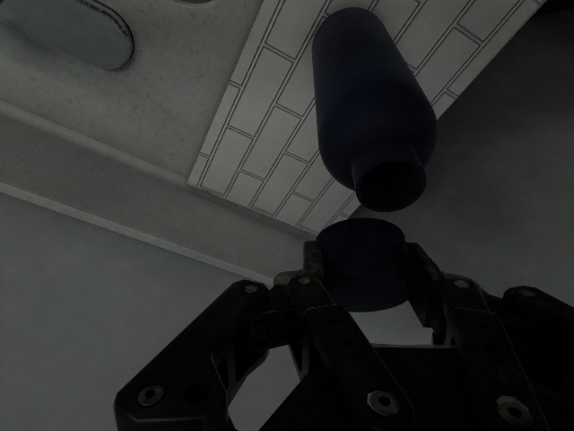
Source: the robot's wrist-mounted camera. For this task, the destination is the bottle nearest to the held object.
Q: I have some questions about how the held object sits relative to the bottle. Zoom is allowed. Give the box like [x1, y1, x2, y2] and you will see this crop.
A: [220, 100, 470, 350]
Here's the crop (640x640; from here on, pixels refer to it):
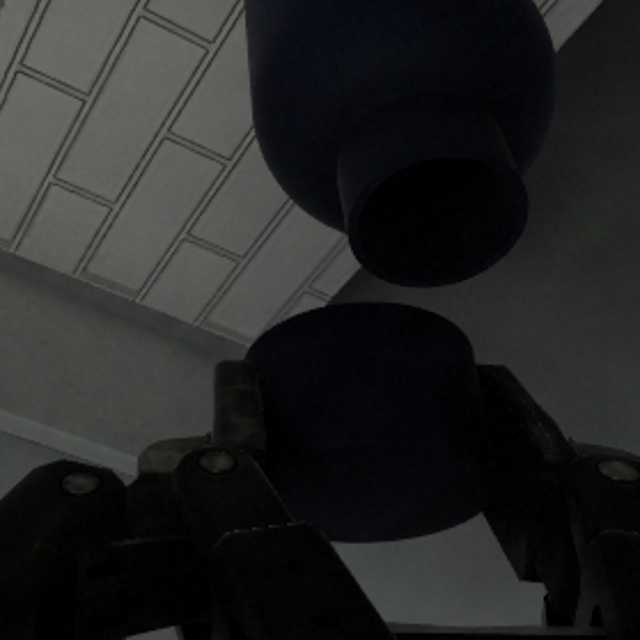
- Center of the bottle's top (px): [436, 223]
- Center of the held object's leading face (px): [355, 363]
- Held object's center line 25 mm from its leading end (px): [368, 488]
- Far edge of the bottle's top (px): [447, 285]
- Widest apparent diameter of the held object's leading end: 231 px
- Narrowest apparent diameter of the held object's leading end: 117 px
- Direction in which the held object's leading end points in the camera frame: [0.03, -0.81, 0.58]
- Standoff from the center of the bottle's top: 31.6 mm
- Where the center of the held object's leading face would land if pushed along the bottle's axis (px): [337, 254]
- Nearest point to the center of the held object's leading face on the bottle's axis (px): [469, 332]
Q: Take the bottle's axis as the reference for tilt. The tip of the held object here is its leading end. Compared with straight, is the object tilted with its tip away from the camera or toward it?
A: It's tilted with its tip toward the camera.
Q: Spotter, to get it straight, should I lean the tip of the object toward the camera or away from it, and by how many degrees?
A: Away from the camera, 11°
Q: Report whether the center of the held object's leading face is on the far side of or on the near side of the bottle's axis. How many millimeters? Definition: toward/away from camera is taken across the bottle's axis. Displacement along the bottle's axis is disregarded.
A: Far side, 2.1 mm
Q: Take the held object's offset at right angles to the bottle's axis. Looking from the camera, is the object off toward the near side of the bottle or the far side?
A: Far side
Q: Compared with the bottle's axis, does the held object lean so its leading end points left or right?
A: Right
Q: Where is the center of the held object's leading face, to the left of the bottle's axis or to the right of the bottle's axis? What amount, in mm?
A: Left, 21.2 mm
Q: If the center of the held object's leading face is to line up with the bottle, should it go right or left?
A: Right
